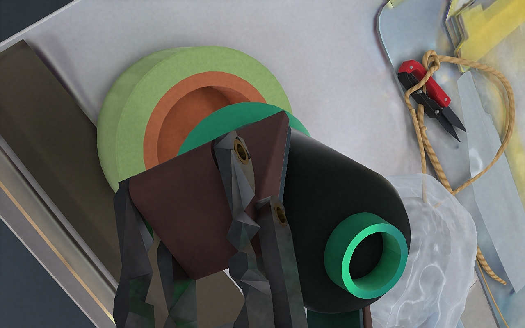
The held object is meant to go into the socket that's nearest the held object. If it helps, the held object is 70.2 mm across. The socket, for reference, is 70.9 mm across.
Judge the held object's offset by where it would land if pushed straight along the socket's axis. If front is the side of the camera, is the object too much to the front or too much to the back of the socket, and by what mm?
Too much to the front, 18 mm.
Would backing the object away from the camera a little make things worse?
No
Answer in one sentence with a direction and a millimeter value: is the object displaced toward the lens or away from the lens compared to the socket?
It is displaced 18 mm toward the lens.
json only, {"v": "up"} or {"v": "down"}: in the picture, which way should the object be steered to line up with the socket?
{"v": "up"}
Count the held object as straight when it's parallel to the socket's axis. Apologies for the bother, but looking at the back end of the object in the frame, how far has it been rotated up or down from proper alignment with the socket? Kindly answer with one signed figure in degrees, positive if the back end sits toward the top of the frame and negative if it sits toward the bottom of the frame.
-4°
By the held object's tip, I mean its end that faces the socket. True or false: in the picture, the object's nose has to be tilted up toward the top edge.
False
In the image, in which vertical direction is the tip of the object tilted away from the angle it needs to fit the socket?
Up
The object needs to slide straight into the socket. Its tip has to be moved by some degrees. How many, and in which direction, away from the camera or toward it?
6 degrees, toward the camera.
